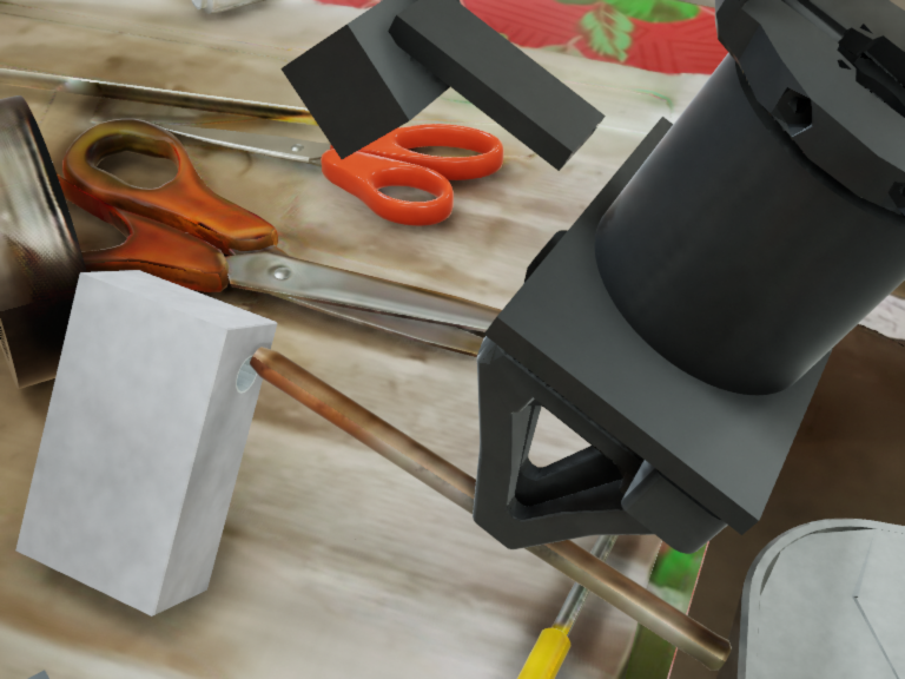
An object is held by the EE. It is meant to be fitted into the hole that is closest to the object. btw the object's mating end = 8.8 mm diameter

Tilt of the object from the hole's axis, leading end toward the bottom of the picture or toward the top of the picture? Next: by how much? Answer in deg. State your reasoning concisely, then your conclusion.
Leading end at [256, 356]
50 mm back along its center line: [401, 450]
If it were straight, that would be at [409, 415]
The difference has a component of 35.1 px toward the bottom of the picture
At about 3.61 px/mm, that's 35.1 / 3.61 = 9.7 mm
Its back end leans asin(9.7 / 50) = 11° that way, so its leading end points toward the top of the picture
Answer: 11° up

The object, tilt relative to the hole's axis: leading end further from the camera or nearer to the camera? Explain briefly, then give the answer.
If it were straight, the object would be seen about 63° from end-on
It's seen about 76° from end-on
Its back end leans 76 - 63 = 13° further from the camera, so its leading end points nearer to the camera
Answer: nearer

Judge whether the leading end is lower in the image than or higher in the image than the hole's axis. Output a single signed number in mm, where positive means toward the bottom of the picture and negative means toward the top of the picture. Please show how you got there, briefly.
Leading end at [256, 356], hole at [247, 374]
Gap along the axis ≈ 3.0 mm
Pushed straight in, it lands at [247, 352]
Its miss has a component of 20.1 px toward the top of the picture
Scale that way ≈ 3.46 px/mm
Offset = 20.1 / 3.46 = 5.8 mm
Answer: -5.8

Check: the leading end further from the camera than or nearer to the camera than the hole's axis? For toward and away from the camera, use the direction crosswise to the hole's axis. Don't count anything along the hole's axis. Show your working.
Leading end at [256, 356], hole at [247, 374]
Gap along the axis ≈ 3.0 mm
Pushed straight in, it lands at [247, 352]
Its miss has a component of 8.3 px nearer to the camera
Scale that way ≈ 1.58 px/mm
Offset = 8.3 / 1.58 = 5.3 mm
Answer: nearer

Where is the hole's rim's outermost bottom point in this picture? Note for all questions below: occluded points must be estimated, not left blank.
[240, 391]

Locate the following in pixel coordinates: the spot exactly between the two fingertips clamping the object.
[498, 516]

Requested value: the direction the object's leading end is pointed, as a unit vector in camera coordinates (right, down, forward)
[-0.84, -0.53, 0.13]

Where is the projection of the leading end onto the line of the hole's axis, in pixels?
[256, 377]

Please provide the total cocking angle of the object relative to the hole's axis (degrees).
17
